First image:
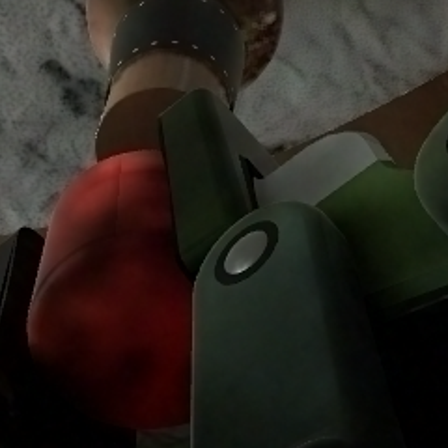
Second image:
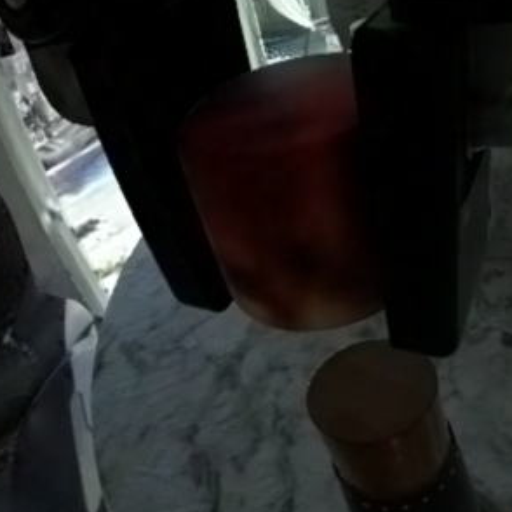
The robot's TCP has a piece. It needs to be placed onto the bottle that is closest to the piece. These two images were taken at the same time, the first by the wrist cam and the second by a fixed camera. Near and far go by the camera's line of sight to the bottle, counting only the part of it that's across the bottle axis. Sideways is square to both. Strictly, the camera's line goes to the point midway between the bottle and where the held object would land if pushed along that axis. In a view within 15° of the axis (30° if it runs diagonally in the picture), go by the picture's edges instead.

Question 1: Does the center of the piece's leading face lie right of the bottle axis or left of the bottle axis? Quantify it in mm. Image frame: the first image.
0 mm
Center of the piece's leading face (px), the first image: (149, 240)
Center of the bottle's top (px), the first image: (161, 150)
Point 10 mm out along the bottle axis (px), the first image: (156, 180)
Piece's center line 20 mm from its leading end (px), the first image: (154, 343)
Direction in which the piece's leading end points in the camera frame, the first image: [-0.01, -0.41, 0.91]
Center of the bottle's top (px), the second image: (370, 386)
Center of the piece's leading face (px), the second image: (327, 251)
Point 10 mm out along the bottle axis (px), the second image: (354, 342)
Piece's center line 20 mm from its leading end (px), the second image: (289, 103)
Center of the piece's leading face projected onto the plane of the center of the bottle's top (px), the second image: (371, 388)
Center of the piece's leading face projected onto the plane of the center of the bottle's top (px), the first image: (164, 150)
